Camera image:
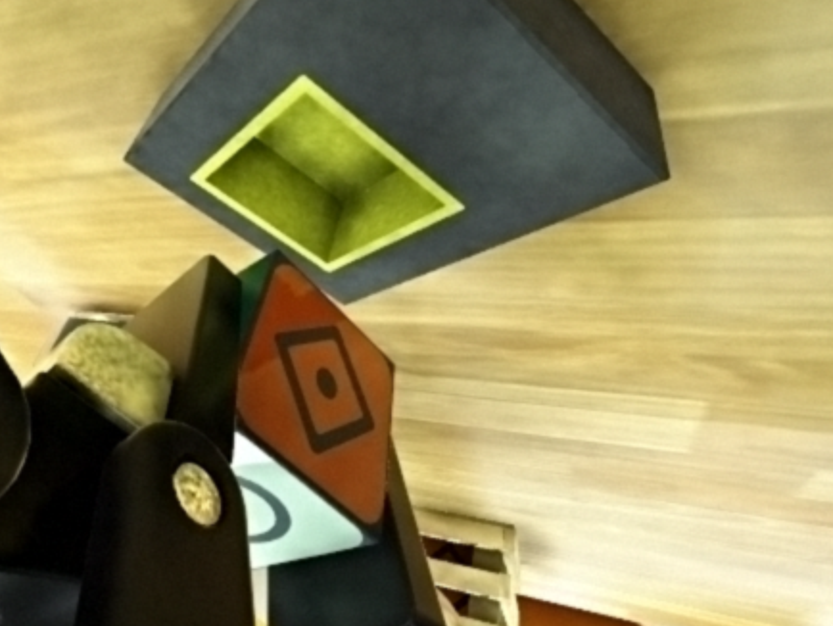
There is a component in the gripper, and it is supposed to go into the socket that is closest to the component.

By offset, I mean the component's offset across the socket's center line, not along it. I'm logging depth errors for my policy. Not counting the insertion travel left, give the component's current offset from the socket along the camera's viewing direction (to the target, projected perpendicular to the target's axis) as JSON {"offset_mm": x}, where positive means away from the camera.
{"offset_mm": 10}
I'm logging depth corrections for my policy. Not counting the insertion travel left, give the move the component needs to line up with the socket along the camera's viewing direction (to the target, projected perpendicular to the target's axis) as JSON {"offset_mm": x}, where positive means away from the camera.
{"offset_mm": -10}
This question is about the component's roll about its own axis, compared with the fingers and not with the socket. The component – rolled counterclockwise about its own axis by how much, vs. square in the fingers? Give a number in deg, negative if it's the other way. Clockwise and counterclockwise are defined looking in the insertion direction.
0
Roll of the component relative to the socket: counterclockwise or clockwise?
clockwise
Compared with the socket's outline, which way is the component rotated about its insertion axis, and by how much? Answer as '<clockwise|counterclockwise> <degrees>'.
clockwise 6
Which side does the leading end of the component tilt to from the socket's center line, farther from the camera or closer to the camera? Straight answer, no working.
farther
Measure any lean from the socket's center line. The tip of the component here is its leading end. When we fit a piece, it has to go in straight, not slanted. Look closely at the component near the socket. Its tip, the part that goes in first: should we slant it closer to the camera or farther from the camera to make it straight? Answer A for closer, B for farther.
A
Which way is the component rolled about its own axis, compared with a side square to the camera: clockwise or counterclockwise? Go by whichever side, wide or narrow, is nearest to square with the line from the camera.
clockwise
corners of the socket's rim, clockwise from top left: (204, 179), (305, 91), (446, 205), (327, 263)
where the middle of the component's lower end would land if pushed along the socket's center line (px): (309, 225)
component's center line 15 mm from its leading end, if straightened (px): (248, 427)
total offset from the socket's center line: 10 mm
